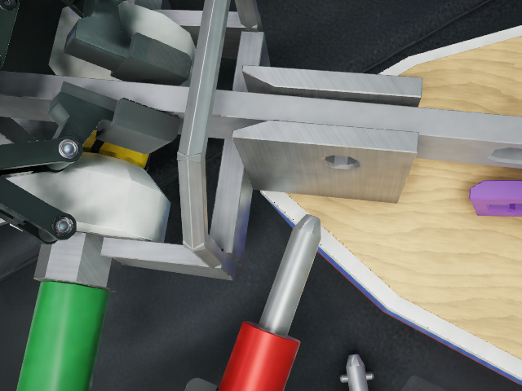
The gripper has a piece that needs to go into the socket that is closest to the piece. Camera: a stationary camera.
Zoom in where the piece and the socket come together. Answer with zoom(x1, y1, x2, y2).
zoom(210, 110, 450, 350)
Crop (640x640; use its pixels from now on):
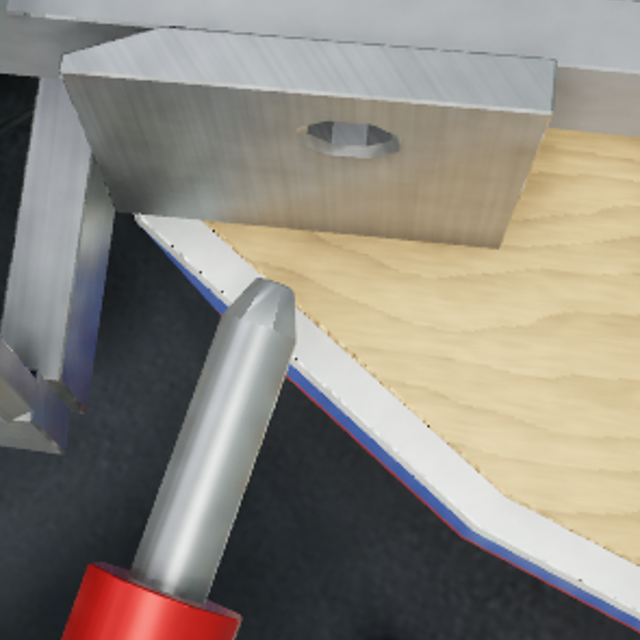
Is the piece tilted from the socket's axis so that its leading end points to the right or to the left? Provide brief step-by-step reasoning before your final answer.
Leading end at (275, 283)
30 mm back along its center line: (178, 558)
If it were straight, that would be at (241, 574)
The difference has a component of 66.2 px to the left
At about 9.93 px/mm, that's 66.2 / 9.93 = 6.7 mm
Its rear end leans asin(6.7 / 30) = 13° that way, so its leading end points to the right
Answer: Right
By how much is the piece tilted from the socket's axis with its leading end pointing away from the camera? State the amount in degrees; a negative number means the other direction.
-7
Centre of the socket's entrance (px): (349, 139)
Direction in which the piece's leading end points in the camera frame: [0.34, -0.93, 0.12]
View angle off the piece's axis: 83°
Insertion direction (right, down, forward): [0.14, -0.96, 0.26]
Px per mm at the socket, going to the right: 9.3
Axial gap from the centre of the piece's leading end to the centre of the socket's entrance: 17.4 mm
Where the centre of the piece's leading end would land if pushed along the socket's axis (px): (294, 126)
